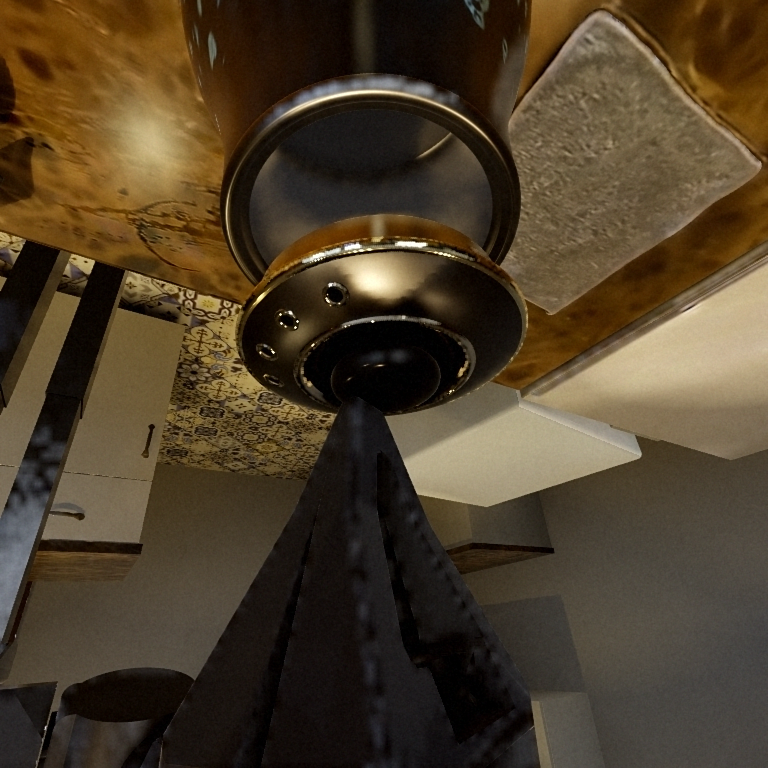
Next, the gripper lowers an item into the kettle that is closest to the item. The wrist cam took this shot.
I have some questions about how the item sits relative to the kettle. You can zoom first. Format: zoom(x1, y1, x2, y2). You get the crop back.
zoom(140, 0, 610, 470)
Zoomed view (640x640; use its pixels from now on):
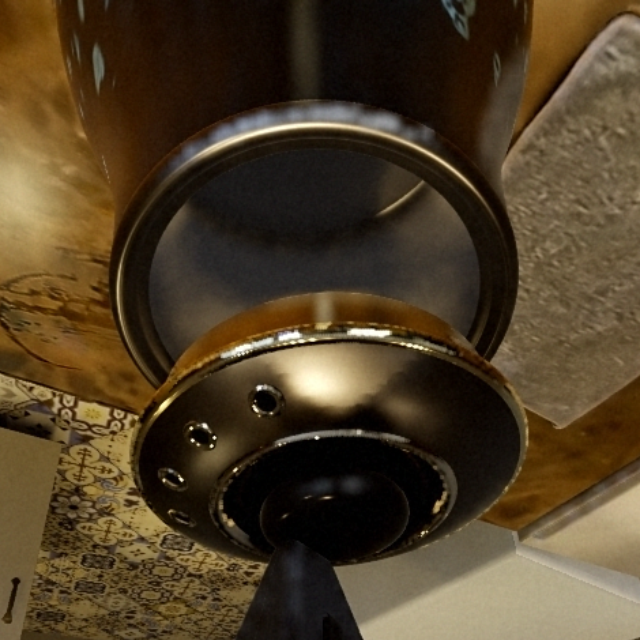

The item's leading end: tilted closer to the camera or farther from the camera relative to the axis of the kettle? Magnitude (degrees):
1° closer

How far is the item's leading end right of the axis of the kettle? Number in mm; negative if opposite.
0.6

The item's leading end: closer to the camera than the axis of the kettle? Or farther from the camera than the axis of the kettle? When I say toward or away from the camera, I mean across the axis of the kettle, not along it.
Farther

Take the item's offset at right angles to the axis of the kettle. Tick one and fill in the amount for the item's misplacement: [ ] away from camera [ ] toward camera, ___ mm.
Away from camera, 5.2 mm

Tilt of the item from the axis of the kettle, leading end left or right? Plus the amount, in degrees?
1° left

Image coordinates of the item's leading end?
(326, 423)

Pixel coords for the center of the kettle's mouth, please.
(317, 331)

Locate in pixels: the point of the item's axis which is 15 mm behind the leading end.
(331, 480)

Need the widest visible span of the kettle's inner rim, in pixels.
375

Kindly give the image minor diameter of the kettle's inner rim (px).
303

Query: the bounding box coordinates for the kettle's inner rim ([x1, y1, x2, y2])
[125, 137, 500, 444]

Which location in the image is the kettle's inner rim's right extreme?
(500, 318)

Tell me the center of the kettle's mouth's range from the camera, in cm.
14.5 cm

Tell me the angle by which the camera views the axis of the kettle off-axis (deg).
42

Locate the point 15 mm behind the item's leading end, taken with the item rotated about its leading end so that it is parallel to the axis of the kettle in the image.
(330, 480)

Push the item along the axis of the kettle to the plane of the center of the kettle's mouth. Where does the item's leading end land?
(321, 348)
